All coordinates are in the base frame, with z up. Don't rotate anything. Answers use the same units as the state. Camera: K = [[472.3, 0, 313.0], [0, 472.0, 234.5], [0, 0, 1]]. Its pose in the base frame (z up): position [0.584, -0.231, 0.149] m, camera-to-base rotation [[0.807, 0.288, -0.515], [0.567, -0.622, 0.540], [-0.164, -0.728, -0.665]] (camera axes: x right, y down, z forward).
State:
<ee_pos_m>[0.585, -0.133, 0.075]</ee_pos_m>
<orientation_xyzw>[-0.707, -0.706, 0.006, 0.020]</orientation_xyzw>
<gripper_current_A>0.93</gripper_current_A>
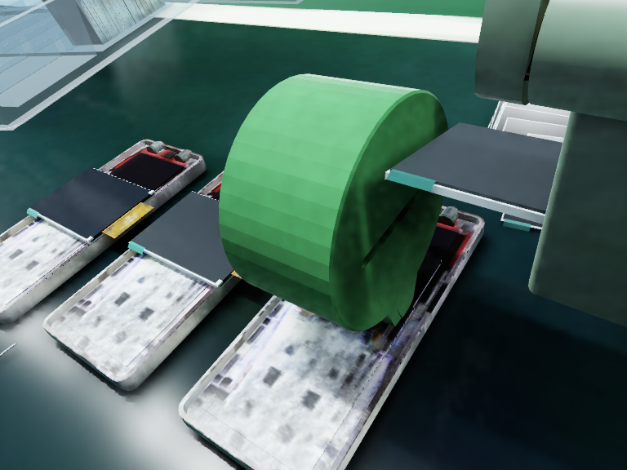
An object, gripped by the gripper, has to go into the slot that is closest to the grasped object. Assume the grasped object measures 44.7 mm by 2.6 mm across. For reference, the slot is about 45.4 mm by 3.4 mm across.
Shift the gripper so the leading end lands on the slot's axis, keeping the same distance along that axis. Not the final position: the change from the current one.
[0.000, -0.004, -0.023]
